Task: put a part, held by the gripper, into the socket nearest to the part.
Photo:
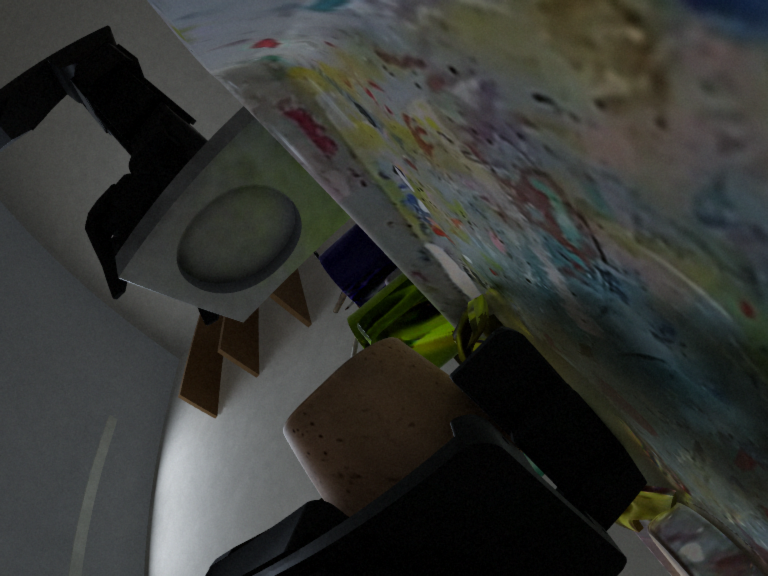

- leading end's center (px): (341, 385)
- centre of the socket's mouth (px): (242, 244)
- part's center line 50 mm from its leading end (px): (408, 456)
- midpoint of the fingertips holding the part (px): (403, 451)
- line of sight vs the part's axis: 79°
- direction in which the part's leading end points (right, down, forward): [-0.68, -0.67, 0.31]
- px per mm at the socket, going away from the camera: 1.1
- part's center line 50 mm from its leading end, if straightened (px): (400, 463)
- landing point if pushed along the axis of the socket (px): (255, 254)
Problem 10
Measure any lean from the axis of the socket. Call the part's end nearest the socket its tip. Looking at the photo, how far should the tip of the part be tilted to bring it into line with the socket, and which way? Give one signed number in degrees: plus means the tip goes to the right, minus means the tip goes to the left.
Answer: 6°
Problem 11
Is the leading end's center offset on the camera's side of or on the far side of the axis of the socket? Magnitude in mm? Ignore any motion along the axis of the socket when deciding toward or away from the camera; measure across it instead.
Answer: far side, 14.1 mm
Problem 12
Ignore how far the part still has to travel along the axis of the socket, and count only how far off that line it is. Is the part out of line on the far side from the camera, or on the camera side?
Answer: On the far side from the camera, 14.1 mm.
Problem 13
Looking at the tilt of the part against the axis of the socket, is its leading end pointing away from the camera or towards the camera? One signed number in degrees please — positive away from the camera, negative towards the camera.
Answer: -6
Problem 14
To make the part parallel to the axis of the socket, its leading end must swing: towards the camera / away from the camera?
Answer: away
